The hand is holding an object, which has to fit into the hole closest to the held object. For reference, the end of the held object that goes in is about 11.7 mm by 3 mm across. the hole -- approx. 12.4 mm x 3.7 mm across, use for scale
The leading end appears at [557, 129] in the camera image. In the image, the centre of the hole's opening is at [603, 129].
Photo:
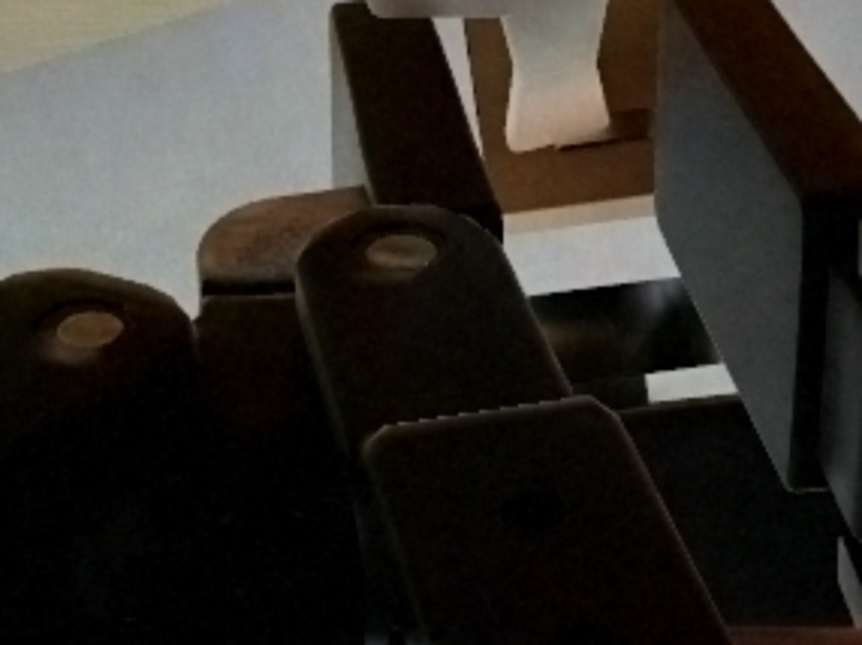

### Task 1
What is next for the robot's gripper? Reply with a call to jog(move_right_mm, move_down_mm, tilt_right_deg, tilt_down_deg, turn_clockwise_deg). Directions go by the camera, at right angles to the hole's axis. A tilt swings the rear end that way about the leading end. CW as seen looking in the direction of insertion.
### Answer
jog(5.1, -0.7, -1, 0, 8)

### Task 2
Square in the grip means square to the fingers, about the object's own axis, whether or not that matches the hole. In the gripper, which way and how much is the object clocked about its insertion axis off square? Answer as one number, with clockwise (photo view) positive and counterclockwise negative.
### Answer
-11°

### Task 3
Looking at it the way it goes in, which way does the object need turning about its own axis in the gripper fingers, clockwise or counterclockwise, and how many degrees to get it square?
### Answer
11° clockwise

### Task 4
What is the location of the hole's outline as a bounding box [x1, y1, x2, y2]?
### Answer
[550, 108, 656, 151]

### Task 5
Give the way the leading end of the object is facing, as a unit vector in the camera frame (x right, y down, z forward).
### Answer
[0.15, 0.20, 0.97]

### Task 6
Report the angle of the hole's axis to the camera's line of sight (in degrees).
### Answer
6 degrees

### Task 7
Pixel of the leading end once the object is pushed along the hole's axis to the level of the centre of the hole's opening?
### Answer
[559, 136]

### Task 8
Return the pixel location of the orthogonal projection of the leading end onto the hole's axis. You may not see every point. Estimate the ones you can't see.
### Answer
[602, 122]
